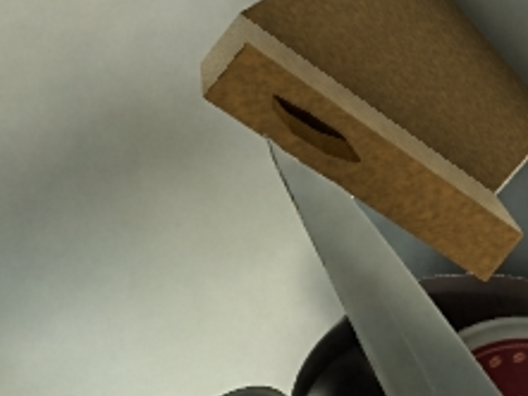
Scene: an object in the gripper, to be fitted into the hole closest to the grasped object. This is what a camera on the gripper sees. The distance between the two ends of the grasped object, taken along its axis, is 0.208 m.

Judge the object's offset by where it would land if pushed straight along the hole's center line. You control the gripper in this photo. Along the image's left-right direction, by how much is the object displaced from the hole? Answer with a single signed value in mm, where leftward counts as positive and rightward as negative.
+2.9 mm
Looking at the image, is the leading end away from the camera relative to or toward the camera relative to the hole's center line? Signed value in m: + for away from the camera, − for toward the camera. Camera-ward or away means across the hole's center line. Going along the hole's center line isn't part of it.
-0.0024
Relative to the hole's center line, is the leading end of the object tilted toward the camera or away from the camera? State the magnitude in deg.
toward, 4°
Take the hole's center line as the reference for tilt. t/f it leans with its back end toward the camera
false
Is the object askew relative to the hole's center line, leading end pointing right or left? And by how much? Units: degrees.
left, 4°
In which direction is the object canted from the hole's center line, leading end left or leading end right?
left
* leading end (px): (305, 167)
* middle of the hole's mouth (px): (314, 132)
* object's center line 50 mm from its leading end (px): (388, 313)
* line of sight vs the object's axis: 22°
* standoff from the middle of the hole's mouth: 0.0246 m
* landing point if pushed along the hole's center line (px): (292, 123)
